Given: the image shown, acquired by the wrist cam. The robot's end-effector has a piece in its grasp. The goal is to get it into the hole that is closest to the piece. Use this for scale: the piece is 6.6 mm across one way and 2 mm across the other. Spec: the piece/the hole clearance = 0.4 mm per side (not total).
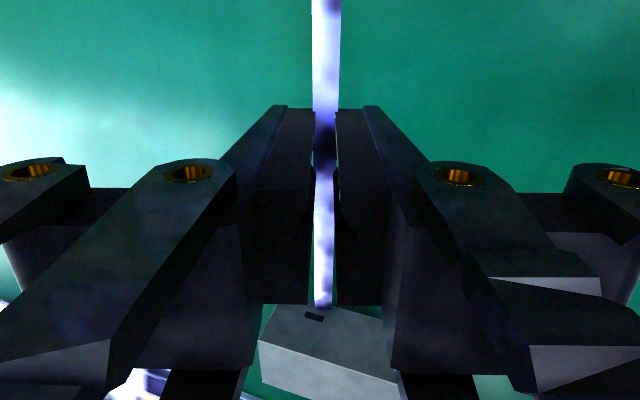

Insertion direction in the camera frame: [-0.03, 0.80, 0.60]
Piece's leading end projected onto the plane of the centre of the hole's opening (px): x=323, y=308

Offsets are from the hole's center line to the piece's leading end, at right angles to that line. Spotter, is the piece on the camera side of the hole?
No

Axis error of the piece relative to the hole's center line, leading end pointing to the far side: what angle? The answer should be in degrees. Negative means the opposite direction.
0

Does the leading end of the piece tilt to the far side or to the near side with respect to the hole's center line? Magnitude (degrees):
0 degrees
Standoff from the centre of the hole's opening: 0.0006 m
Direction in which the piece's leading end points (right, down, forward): [0.00, 0.80, 0.59]

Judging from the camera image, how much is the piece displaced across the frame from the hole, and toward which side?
3.4 mm toward the right

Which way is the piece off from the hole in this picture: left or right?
right

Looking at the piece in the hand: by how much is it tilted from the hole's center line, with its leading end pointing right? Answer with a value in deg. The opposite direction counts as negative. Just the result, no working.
1

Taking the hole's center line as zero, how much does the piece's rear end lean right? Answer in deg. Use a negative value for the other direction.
-1
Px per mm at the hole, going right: 2.6
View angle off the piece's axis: 38 degrees

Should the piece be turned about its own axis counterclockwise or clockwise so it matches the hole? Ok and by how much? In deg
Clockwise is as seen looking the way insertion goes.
16 degrees clockwise

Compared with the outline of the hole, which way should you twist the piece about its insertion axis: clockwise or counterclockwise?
Twist it clockwise.
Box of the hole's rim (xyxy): [303, 311, 324, 322]
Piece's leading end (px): x=323, y=307
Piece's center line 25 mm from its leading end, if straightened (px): x=325, y=262
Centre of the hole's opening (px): x=314, y=316
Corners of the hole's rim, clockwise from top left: x=306, y=311, x=324, y=316, x=322, y=322, x=303, y=317
